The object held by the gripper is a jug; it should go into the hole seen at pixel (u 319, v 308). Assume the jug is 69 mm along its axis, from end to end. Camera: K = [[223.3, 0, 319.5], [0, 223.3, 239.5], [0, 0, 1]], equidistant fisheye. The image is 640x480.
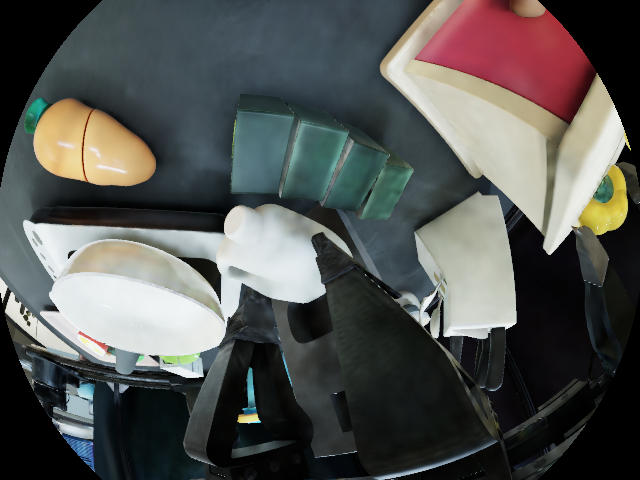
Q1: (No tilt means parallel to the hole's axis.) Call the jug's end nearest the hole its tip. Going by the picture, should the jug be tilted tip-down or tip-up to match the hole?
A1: tip-down
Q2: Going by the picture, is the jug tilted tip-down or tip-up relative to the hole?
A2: tip-up
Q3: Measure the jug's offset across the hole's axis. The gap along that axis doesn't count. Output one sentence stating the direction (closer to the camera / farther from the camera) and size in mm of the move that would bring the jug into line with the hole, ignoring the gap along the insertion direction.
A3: Move it 8.2 mm closer to the camera.
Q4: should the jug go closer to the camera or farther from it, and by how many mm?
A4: closer to the camera, 8.2 mm
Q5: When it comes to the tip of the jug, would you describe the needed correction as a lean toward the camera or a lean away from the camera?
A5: Toward
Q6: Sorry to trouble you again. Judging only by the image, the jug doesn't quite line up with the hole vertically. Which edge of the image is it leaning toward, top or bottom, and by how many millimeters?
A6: Top, 19.9 mm
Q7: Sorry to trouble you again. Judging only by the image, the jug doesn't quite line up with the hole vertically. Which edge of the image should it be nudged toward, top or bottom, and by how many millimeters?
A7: Bottom, 19.9 mm
